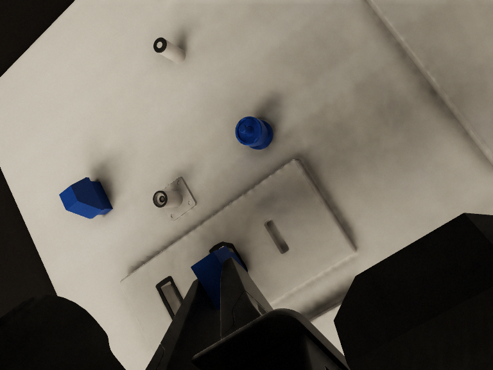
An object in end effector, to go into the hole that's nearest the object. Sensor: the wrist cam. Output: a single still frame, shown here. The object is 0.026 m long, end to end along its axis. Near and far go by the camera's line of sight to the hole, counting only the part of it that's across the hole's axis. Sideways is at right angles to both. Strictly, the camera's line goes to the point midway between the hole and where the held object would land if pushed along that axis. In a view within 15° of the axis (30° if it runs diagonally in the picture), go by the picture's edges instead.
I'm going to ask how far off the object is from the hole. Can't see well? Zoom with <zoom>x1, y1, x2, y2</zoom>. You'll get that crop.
<zoom>190, 210, 300, 320</zoom>
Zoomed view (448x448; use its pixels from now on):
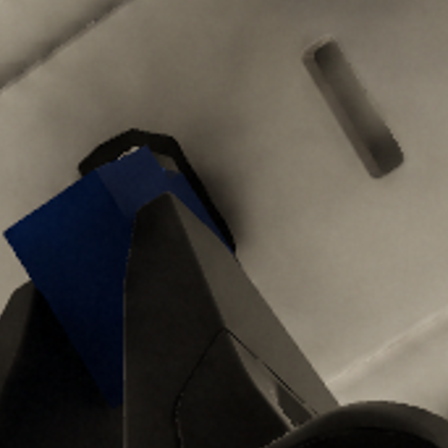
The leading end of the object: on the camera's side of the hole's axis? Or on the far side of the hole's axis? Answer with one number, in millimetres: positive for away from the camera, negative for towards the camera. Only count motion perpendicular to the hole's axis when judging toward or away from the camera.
-4.3
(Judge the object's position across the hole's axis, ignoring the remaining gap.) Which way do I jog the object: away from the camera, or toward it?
away
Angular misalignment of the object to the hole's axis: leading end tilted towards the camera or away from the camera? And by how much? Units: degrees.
4.3 deg away
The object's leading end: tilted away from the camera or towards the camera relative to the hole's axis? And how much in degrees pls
4.3 deg away
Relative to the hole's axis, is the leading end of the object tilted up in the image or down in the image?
Up
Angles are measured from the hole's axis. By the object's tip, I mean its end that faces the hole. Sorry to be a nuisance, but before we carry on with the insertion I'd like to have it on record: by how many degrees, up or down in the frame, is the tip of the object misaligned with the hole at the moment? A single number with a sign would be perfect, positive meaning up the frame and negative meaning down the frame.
+4.8°
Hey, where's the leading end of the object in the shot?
(183, 237)
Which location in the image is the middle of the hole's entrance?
(162, 220)
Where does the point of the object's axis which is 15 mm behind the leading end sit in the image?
(139, 266)
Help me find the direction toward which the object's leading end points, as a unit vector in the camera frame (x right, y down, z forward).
[0.29, -0.02, 0.96]
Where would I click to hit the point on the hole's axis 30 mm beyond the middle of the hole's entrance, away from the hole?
(39, 259)
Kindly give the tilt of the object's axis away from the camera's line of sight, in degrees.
21.7
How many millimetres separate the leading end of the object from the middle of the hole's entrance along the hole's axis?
4.9 mm
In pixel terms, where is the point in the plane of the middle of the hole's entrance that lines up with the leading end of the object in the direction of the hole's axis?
(201, 231)
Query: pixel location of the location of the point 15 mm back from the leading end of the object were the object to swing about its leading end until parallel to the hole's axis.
(126, 257)
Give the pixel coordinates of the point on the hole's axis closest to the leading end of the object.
(144, 225)
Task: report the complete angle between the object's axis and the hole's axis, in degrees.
6.5
